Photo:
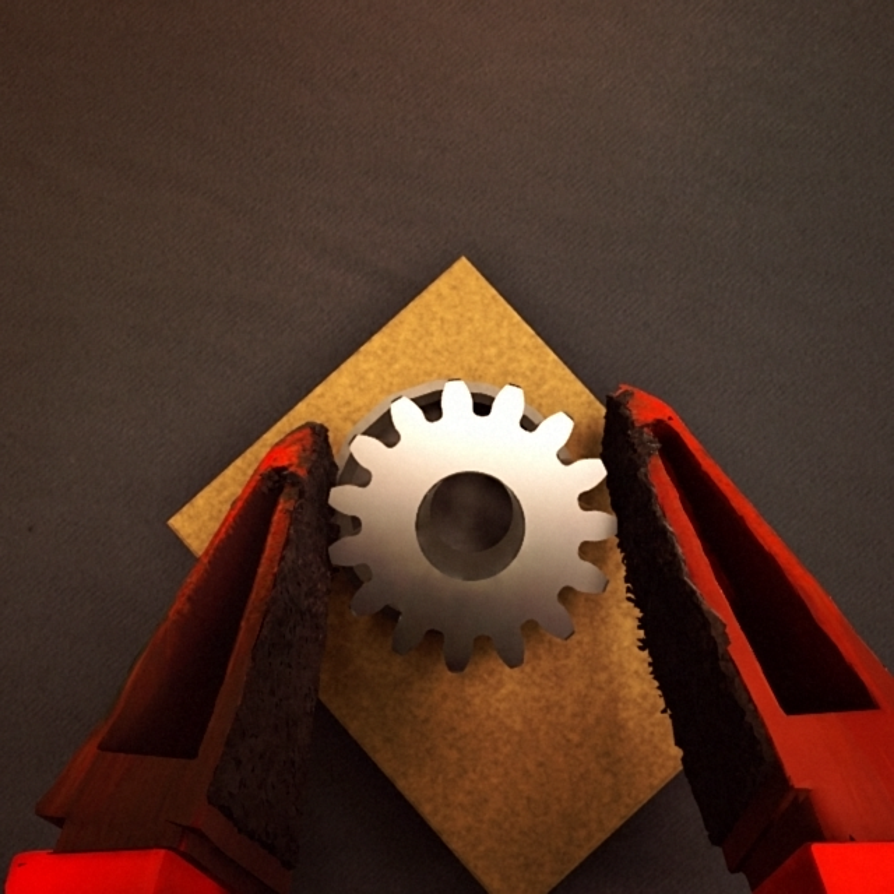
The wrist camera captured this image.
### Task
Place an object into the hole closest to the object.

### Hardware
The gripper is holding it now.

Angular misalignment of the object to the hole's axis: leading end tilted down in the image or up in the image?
up

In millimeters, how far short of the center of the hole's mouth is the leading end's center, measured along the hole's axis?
Hard to tell from nearly end-on: about 0 to 6 mm. A look from the side would settle it.
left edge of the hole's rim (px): (335, 505)
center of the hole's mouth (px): (452, 505)

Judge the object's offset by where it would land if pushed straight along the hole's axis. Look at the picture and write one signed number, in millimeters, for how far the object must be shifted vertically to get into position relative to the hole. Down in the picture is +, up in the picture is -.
-0.8 mm

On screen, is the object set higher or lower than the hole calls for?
lower
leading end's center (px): (471, 510)

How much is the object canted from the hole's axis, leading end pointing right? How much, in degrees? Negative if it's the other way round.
+1.2
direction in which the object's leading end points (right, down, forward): [0.05, 0.01, 1.00]
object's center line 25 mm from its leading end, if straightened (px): (473, 519)
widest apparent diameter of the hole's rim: 234 px
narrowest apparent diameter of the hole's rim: 231 px
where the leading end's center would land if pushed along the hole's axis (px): (471, 510)
